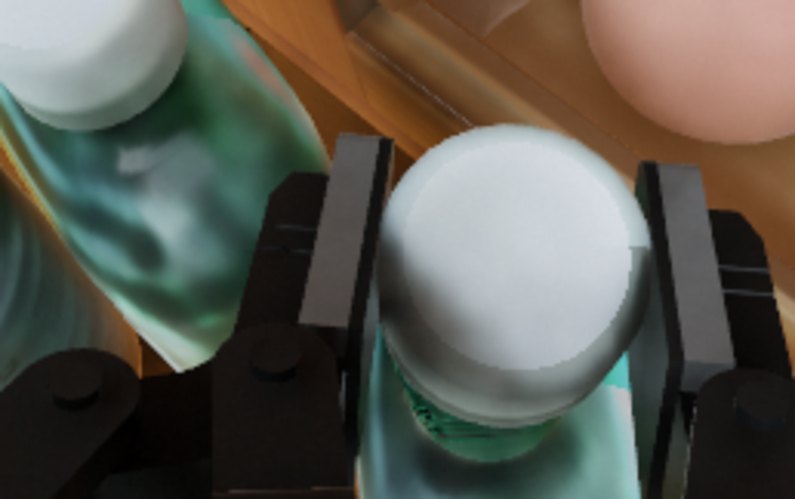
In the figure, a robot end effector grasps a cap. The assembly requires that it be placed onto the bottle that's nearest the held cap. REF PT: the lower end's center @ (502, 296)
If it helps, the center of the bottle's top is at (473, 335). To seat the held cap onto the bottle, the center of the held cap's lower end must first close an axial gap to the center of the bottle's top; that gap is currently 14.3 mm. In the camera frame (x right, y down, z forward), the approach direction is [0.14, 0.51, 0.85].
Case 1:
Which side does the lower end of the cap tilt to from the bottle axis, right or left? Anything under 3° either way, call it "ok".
left
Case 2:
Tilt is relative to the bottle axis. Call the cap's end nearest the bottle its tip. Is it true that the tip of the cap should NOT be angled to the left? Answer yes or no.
yes
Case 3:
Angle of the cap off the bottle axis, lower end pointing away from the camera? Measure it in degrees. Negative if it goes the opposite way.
8
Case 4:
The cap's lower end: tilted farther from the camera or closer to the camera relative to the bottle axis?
farther
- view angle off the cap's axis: 12°
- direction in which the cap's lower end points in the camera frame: [0.00, 0.42, 0.91]
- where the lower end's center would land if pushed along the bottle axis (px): (512, 329)
